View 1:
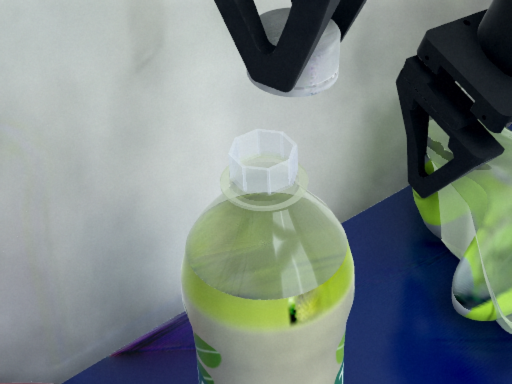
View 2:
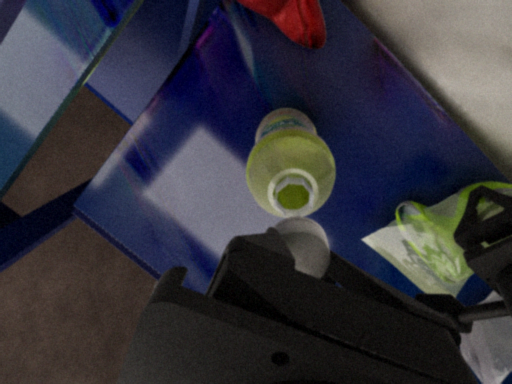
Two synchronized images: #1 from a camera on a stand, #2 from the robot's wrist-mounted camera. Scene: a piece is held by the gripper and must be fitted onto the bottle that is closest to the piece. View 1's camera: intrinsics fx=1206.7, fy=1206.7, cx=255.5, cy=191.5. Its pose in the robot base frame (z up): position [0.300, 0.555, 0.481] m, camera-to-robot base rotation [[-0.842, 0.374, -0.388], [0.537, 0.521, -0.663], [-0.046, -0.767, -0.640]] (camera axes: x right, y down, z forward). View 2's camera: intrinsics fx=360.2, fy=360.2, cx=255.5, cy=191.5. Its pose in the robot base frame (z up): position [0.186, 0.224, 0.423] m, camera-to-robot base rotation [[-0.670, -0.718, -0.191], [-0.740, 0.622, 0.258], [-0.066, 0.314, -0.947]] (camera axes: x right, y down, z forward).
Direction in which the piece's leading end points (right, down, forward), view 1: [-0.02, 0.77, 0.64]
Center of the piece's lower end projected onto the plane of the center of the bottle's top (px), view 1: (294, 149)

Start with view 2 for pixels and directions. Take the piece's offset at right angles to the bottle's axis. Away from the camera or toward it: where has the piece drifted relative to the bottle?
Away from it

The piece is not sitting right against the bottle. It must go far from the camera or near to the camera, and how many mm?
Near to the camera, by 11 mm.
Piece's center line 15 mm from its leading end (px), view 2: (298, 259)
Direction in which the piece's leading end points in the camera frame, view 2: [0.06, -0.37, 0.93]
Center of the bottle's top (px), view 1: (262, 149)
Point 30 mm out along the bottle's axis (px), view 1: (258, 79)
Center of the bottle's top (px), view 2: (293, 200)
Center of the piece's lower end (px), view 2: (296, 243)
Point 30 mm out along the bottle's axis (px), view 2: (295, 220)

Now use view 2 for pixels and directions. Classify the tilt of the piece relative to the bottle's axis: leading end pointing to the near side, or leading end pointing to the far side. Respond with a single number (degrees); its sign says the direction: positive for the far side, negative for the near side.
-4
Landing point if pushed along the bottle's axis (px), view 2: (294, 218)
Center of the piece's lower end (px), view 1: (292, 70)

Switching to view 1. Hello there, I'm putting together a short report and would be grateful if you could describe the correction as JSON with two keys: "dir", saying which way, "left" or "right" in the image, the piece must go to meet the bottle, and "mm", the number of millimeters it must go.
{"dir": "left", "mm": 11}

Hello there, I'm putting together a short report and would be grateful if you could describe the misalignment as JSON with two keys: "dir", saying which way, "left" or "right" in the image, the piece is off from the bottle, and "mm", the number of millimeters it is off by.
{"dir": "right", "mm": 11}
